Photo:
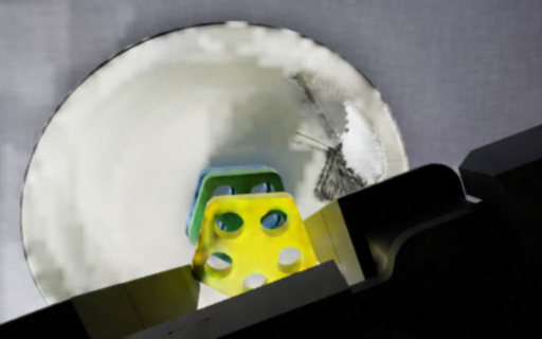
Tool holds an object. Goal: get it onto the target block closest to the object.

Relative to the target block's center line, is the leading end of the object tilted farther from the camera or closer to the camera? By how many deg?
farther, 7°
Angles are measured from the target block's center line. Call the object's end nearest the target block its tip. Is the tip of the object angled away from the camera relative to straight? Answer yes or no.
yes
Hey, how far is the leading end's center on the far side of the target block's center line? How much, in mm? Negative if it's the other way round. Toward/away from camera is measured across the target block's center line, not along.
3.3
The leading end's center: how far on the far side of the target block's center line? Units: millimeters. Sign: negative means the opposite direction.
3.3
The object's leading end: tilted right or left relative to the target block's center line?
right
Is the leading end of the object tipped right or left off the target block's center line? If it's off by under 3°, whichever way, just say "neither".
right
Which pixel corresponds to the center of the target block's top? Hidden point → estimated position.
(244, 219)
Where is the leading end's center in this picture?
(253, 244)
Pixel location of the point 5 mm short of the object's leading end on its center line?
(253, 249)
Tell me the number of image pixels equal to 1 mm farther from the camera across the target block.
1.8
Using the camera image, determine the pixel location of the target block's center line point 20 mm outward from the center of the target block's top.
(252, 239)
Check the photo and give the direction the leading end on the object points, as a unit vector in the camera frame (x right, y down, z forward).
[-0.09, -0.24, 0.97]
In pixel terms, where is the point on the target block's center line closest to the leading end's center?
(251, 237)
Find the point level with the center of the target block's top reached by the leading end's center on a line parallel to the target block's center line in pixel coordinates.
(245, 225)
